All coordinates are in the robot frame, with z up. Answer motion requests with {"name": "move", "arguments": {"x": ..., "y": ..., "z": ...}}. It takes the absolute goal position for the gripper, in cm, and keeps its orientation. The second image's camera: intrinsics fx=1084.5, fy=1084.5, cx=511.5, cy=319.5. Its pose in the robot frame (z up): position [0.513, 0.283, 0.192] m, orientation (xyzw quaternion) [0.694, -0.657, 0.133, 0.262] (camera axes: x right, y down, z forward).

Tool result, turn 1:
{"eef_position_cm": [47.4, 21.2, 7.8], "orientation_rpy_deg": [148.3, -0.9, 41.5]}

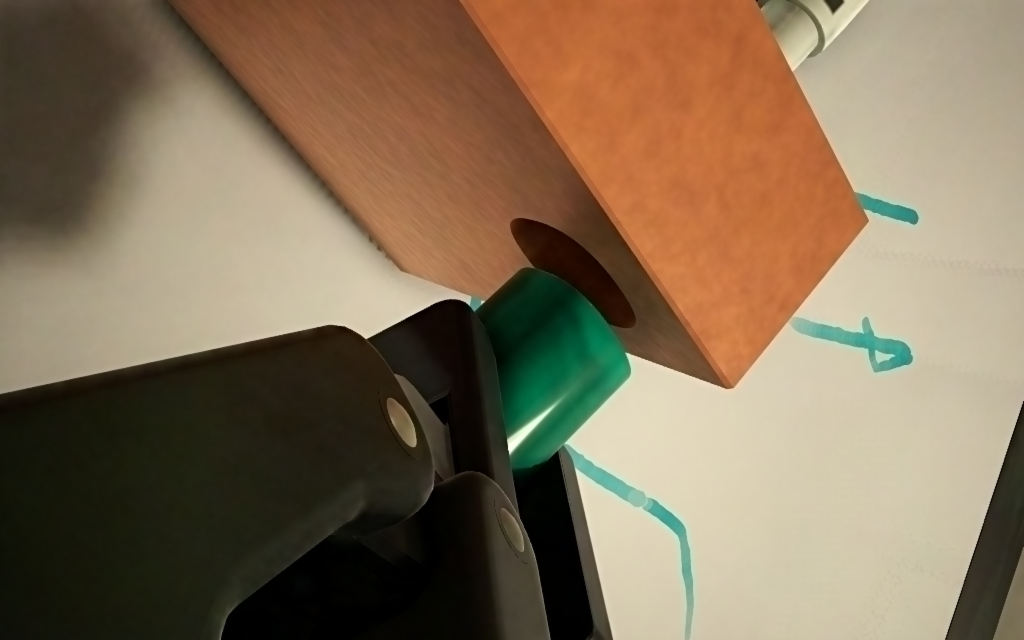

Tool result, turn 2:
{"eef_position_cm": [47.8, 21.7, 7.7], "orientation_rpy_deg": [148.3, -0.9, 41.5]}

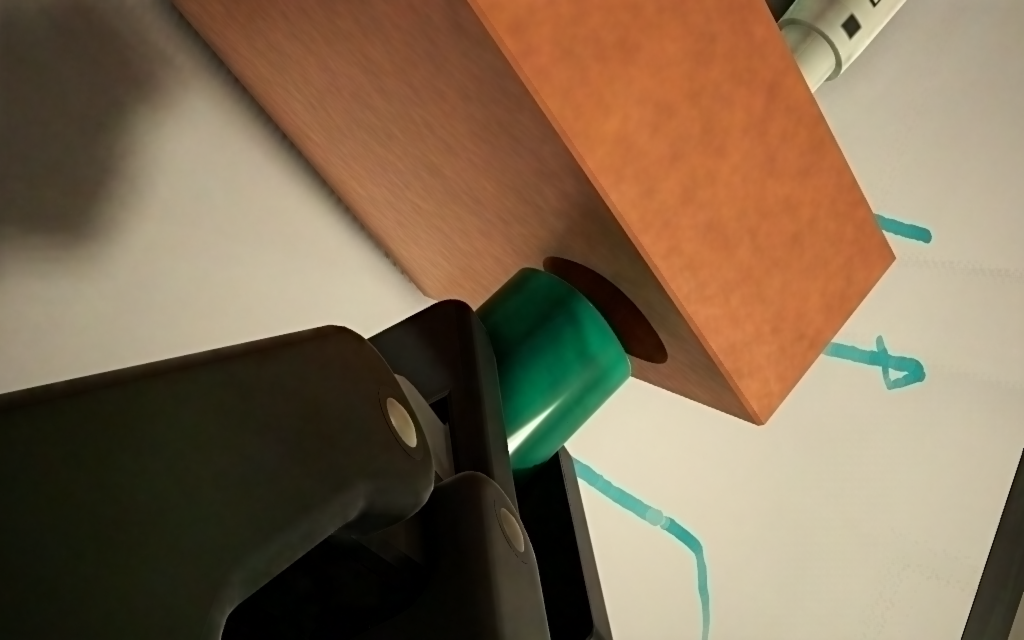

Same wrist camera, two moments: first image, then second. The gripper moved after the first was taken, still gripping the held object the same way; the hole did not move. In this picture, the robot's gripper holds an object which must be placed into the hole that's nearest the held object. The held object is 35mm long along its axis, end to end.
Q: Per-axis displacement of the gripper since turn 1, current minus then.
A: [0.4, 0.5, -0.1]

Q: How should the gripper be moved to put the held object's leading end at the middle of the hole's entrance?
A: {"name": "move", "arguments": {"x": 48.0, "y": 21.3, "z": 7.7}}

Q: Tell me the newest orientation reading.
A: [148.3, -0.9, 41.5]
